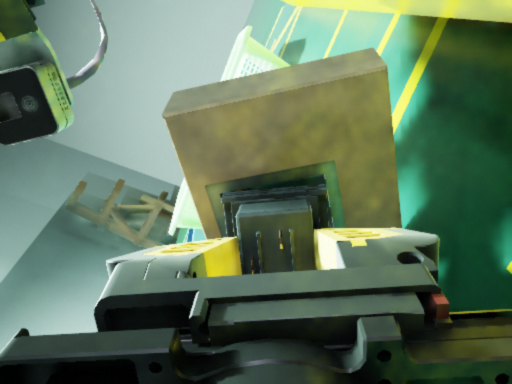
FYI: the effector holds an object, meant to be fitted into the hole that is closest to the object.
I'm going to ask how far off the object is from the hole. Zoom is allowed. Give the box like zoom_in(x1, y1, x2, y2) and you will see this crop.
zoom_in(200, 130, 400, 330)
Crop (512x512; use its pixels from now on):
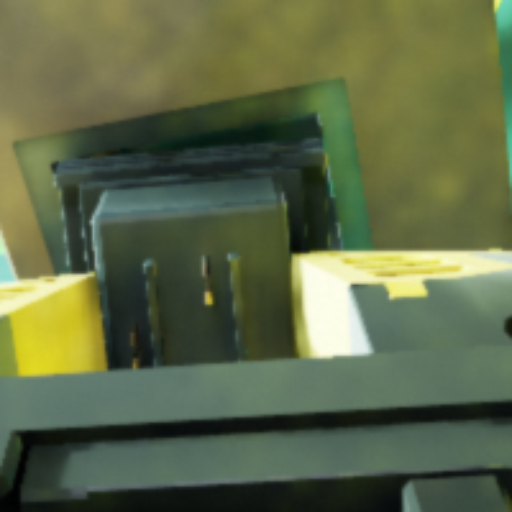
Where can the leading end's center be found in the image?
(200,280)
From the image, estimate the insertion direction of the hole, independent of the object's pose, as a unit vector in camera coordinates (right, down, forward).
[0.02, -0.51, 0.86]
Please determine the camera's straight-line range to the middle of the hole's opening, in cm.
21.2 cm
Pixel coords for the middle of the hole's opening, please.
(210,252)
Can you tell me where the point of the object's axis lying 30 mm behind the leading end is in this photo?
(199,340)
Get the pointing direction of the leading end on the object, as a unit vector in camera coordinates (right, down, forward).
[0.06, -0.19, 0.98]
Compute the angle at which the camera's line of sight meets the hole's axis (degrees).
35°
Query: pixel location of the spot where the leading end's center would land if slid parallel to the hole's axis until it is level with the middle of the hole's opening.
(199,248)
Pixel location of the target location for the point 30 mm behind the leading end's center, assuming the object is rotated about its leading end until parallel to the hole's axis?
(205,402)
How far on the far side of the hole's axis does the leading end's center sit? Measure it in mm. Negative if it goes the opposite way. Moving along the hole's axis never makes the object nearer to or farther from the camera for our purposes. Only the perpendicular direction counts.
-1.0
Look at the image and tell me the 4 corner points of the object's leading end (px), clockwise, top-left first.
(59,159), (320,137), (338,397), (87,415)
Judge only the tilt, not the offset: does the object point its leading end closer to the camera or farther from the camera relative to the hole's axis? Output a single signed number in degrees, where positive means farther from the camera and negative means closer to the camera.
20
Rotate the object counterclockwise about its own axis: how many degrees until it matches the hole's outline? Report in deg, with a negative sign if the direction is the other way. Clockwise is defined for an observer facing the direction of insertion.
7
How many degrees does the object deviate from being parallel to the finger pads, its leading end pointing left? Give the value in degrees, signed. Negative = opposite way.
0
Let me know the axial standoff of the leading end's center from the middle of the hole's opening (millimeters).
9.3 mm
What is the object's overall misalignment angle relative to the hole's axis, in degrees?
20°
